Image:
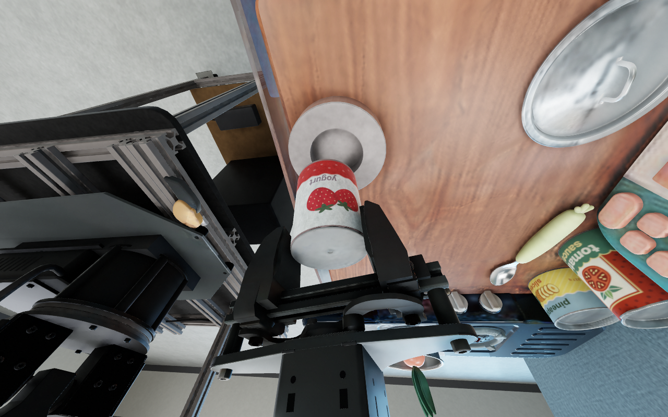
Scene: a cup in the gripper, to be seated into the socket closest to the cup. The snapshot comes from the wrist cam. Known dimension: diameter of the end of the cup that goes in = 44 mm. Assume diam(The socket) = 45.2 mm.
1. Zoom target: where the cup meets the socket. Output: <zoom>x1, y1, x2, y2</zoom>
<zoom>260, 120, 430, 290</zoom>
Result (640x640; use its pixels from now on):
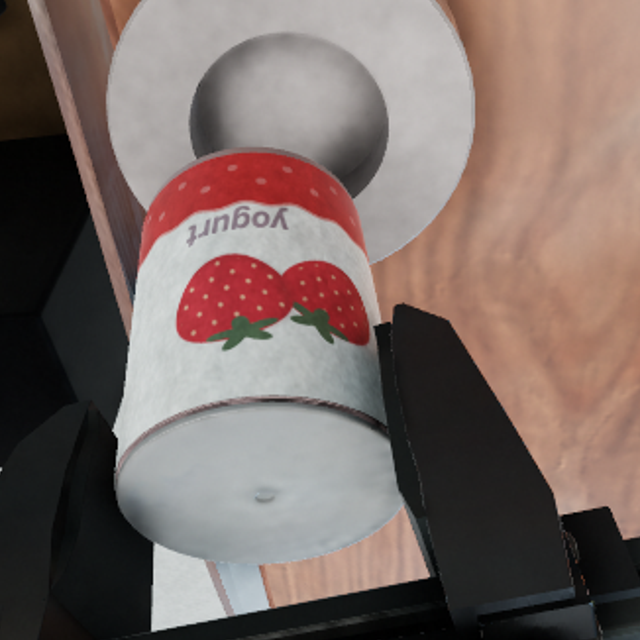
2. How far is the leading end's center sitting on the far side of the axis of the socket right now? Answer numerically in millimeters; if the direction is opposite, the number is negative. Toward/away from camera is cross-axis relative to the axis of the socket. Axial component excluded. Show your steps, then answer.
Leading end at (252, 237), socket at (288, 133)
Gap along the axis ≈ 31.2 mm
Pushed straight in, it lands at (264, 164)
Its miss has a component of 33.7 px away from the camera
Scale that way ≈ 3.98 px/mm
Offset = 33.7 / 3.98 = 8.5 mm
Answer: 8.5
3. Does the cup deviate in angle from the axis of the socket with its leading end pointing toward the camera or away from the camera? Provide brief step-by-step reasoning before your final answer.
If it were straight, the cup would be seen about 33° from end-on
It's seen about 40° from end-on
Its tail end leans 40 - 33 = 7° away from the camera, so its leading end points toward the camera
Answer: toward
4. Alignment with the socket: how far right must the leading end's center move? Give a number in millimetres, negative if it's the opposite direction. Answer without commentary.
4.3
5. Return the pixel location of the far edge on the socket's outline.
(274, 218)
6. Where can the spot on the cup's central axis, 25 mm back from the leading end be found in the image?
(256, 326)
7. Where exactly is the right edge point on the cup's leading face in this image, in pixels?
(356, 244)
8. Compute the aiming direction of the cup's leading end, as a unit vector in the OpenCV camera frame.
[-0.05, -0.73, 0.68]
